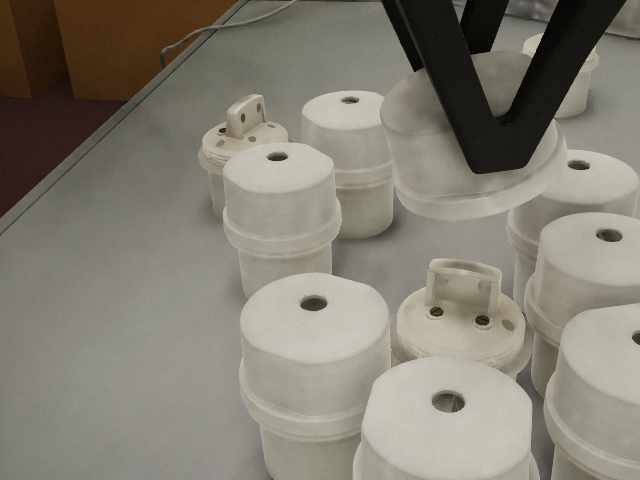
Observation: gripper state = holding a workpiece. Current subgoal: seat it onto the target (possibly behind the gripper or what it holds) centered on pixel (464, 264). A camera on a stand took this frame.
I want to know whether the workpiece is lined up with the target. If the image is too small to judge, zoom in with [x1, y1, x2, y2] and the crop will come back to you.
[360, 80, 640, 360]
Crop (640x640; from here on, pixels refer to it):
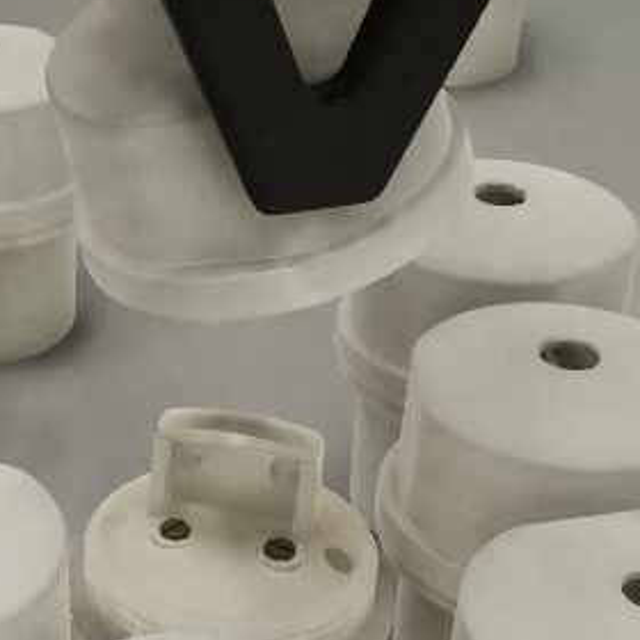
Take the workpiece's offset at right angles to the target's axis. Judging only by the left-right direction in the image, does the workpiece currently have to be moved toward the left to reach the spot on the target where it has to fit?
Yes
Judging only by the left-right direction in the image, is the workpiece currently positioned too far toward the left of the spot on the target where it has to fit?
No
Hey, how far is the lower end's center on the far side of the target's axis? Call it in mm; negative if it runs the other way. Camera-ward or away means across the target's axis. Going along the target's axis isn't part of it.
-8.9
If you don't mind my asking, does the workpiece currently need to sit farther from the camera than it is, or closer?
farther
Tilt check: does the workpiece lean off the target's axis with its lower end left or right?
right
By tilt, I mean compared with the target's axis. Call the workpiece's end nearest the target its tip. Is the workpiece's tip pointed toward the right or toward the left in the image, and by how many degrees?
Toward the right, 15.5°
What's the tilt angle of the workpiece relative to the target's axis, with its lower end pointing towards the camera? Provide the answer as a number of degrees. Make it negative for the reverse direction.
-5.2
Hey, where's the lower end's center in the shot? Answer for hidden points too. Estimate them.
x=273, y=204
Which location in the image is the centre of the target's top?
x=239, y=421
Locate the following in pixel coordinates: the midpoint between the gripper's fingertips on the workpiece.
x=256, y=114
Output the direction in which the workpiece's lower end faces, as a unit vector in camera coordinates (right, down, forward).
[0.32, 0.79, 0.53]
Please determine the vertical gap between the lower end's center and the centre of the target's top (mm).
39.5
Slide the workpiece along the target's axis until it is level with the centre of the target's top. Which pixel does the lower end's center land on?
x=257, y=457
